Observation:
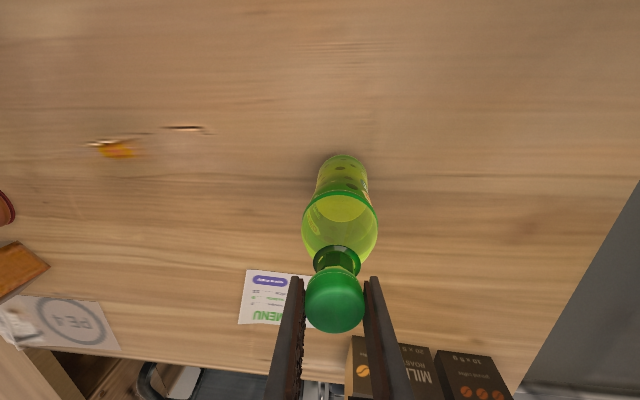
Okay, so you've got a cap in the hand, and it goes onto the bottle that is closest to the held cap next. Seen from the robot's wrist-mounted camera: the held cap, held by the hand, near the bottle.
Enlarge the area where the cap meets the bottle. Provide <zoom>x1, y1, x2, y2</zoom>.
<zoom>280, 210, 400, 330</zoom>
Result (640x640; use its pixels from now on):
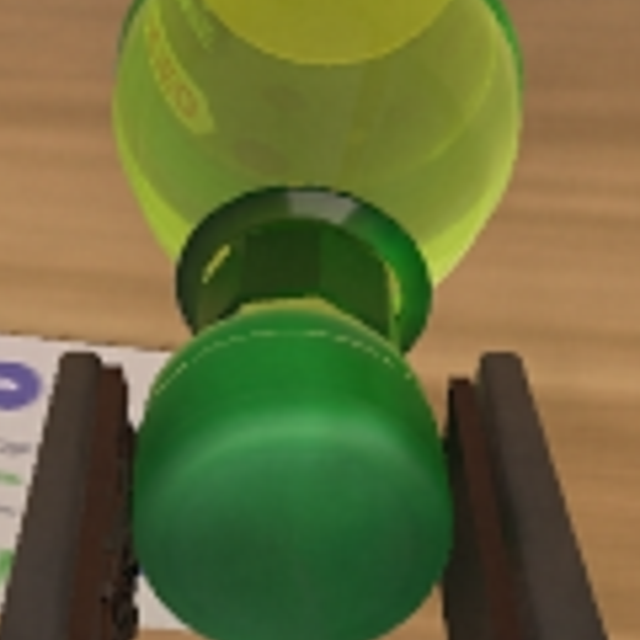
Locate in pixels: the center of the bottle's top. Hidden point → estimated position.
(296, 369)
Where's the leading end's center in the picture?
(286, 429)
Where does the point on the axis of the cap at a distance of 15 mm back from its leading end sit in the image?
(292, 544)
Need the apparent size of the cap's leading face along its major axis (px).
289 px
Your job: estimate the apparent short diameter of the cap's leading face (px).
235 px
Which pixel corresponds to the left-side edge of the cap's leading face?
(142, 423)
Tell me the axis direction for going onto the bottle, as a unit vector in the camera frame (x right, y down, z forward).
[0.11, -0.41, 0.91]
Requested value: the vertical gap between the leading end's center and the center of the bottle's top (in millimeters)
18 mm
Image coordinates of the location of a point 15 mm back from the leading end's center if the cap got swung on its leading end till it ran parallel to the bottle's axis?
(277, 554)
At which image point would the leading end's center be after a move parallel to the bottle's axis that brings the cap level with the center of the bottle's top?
(295, 310)
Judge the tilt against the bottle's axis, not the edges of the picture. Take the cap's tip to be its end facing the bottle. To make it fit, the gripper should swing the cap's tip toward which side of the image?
Right
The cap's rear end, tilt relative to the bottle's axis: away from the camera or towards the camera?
Towards
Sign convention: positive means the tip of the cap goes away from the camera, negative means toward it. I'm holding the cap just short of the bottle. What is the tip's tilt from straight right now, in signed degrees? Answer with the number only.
5
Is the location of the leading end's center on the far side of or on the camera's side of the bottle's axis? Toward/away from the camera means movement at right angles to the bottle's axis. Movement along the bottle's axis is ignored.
Camera's side
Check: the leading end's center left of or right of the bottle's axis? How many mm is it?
Left, 1 mm
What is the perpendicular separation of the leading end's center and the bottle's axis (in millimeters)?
9 mm
